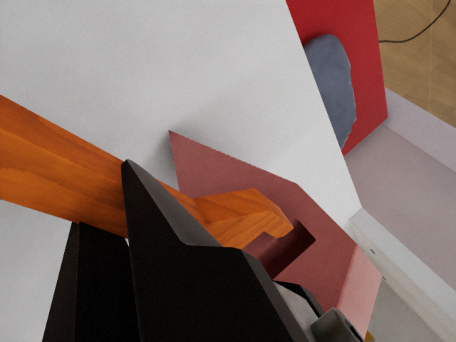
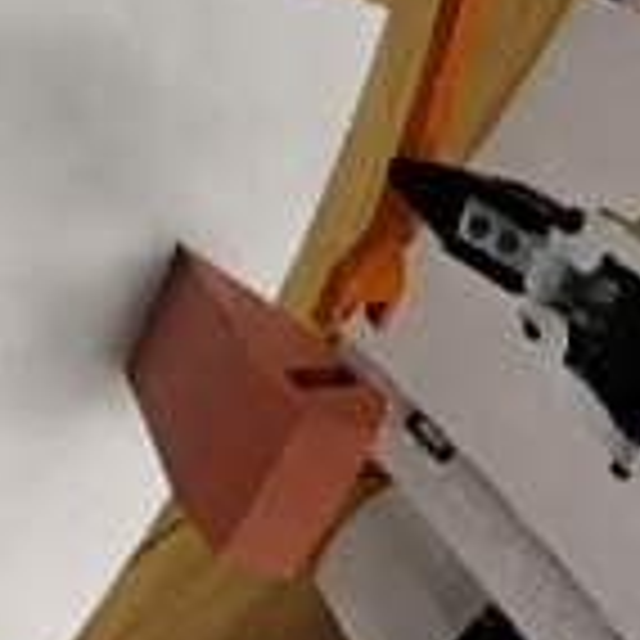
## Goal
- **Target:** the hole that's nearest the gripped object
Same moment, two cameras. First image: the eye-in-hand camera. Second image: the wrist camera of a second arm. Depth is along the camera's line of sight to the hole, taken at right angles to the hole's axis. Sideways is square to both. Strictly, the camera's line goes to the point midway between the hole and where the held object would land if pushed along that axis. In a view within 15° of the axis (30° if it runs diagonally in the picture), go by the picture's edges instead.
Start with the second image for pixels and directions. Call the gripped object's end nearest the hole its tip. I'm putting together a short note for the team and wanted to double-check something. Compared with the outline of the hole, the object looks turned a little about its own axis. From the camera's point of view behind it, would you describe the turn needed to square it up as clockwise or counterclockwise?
Counterclockwise
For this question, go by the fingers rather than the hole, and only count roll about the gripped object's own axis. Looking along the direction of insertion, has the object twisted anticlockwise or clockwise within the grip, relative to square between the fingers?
clockwise
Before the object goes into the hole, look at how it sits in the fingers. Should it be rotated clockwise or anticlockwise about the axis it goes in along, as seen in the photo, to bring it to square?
It should be rotated anticlockwise.
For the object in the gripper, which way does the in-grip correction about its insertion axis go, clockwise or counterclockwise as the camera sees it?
counterclockwise
